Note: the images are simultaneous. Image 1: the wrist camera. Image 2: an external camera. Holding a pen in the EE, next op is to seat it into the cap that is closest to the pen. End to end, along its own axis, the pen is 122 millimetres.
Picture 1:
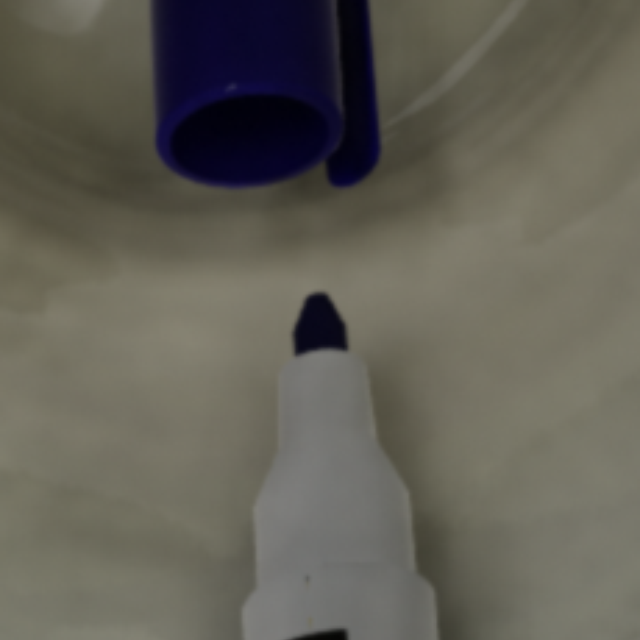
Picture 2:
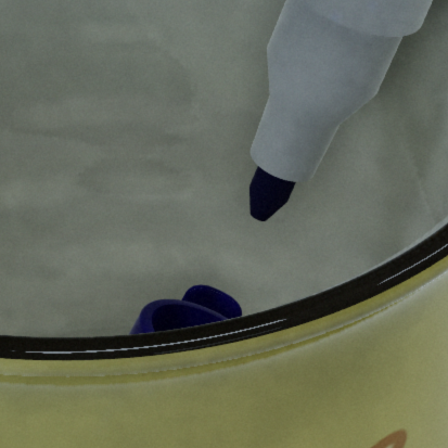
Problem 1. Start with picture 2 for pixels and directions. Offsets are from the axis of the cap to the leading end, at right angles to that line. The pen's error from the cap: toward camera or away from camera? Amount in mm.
Away from camera, 5.1 mm.

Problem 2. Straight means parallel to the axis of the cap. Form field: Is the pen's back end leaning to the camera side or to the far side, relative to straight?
The back end leans 4° to the camera side.

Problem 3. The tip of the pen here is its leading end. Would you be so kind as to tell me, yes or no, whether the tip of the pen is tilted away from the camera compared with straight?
Yes

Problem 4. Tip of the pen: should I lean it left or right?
Left.

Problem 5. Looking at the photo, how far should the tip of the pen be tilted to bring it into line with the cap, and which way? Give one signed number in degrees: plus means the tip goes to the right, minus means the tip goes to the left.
-5°

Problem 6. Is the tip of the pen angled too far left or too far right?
Too far right

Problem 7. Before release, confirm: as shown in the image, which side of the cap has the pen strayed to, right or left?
Left
